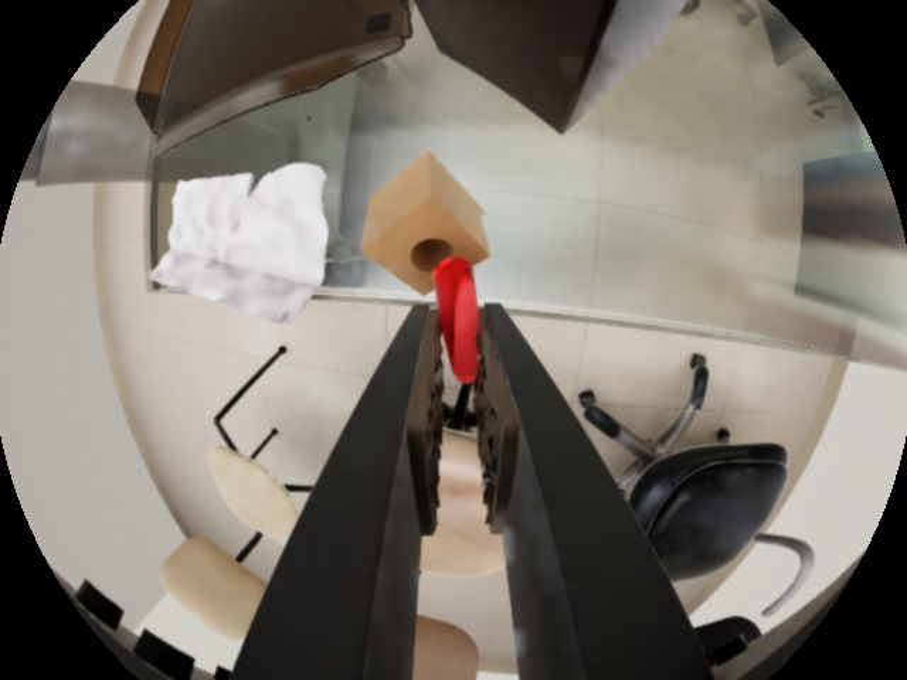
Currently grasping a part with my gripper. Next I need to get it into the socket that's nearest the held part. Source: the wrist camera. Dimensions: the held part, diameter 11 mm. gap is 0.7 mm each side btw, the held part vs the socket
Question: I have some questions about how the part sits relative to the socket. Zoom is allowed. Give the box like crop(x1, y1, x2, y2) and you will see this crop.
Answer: crop(360, 220, 560, 420)
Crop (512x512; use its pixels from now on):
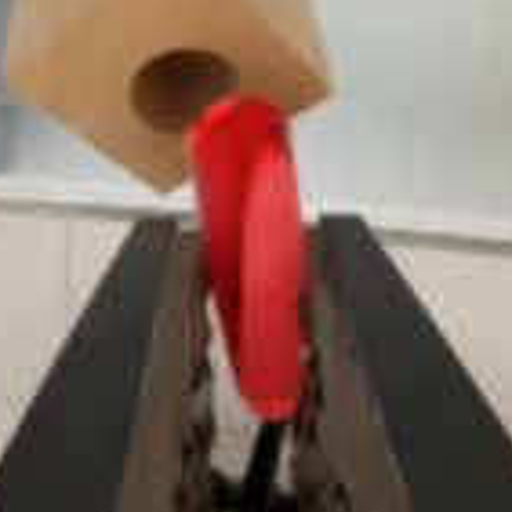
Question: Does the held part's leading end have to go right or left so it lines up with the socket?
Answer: Left
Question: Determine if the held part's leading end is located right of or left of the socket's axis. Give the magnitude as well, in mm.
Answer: Right, 5 mm
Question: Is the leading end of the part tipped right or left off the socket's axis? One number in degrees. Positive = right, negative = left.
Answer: -0.5
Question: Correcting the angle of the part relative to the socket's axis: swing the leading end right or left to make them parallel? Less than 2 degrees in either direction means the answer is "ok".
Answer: ok
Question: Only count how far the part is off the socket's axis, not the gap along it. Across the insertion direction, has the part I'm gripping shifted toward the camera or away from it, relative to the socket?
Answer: It has shifted away from the camera.
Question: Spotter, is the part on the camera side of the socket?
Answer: No
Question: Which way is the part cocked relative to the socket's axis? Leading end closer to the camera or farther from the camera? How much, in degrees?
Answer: Farther, 0.9 degrees
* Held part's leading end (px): (238, 137)
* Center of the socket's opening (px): (186, 93)
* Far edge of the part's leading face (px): (241, 173)
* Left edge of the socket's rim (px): (129, 99)
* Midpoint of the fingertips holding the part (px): (250, 343)
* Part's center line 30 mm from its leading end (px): (271, 388)
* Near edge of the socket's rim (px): (181, 48)
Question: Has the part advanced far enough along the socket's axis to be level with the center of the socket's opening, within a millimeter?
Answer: No
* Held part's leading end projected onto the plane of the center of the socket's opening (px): (235, 104)
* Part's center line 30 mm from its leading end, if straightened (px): (267, 391)
